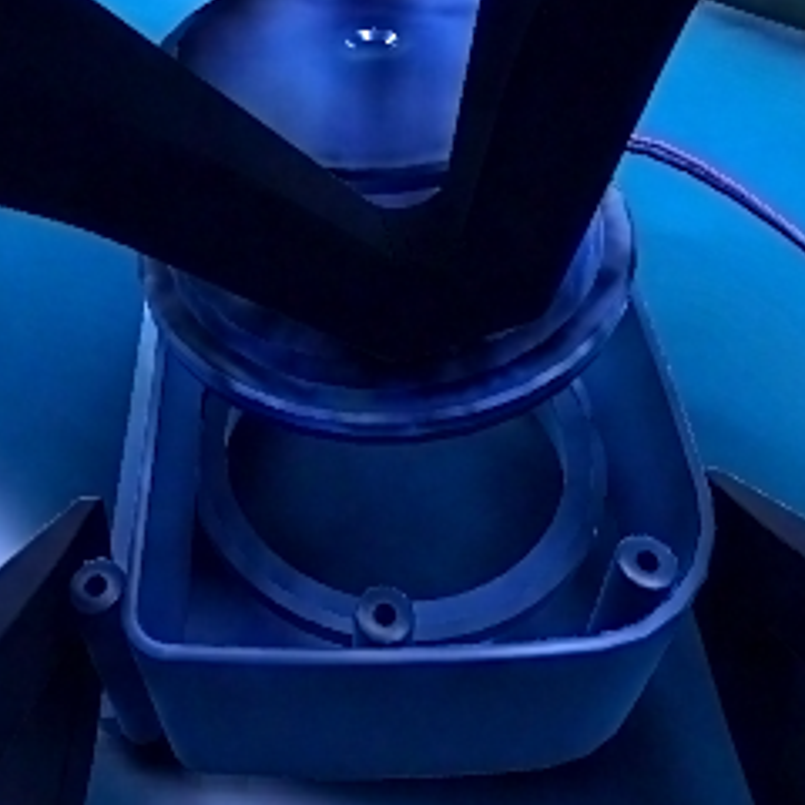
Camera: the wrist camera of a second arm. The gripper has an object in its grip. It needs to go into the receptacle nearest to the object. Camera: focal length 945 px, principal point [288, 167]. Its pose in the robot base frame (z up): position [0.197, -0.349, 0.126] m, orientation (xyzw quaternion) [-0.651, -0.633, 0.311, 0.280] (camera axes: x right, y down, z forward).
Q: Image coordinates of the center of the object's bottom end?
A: [380, 243]
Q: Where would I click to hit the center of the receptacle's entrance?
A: [401, 321]
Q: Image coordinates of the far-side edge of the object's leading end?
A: [387, 106]
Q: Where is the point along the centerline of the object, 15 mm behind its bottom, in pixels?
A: [376, 136]
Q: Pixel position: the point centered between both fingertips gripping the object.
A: [392, 147]
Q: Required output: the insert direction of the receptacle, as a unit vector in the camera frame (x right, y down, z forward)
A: [0.05, 0.76, 0.65]
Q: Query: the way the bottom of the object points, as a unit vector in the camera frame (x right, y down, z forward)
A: [0.09, 0.77, 0.63]
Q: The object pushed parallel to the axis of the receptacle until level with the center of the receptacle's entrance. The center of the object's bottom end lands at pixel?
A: [379, 328]
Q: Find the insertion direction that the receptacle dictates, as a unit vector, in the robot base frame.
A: [0.00, 0.00, -1.00]
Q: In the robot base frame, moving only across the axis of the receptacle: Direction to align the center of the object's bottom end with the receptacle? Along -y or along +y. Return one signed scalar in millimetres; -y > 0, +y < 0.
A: -3
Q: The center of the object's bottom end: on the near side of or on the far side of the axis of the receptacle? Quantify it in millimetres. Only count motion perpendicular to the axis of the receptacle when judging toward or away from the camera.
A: 1 mm to the near side
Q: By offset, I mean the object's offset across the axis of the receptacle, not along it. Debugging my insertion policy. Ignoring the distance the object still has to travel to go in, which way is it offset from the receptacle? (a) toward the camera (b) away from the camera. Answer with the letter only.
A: a
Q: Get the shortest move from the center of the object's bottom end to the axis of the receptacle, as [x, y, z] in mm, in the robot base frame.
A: [-0.9, 2.8, 0.0]
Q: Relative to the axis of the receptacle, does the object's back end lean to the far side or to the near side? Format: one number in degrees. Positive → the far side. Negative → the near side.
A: +1
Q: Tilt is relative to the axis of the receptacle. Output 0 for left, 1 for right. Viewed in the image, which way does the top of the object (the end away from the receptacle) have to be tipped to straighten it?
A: 1
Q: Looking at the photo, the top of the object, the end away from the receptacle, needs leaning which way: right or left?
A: right
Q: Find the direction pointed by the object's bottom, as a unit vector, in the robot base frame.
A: [0.03, 0.04, -1.00]
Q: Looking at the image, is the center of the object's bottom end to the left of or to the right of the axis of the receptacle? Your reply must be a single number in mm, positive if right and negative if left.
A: -3
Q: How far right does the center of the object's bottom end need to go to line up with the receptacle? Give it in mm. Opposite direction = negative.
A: +3
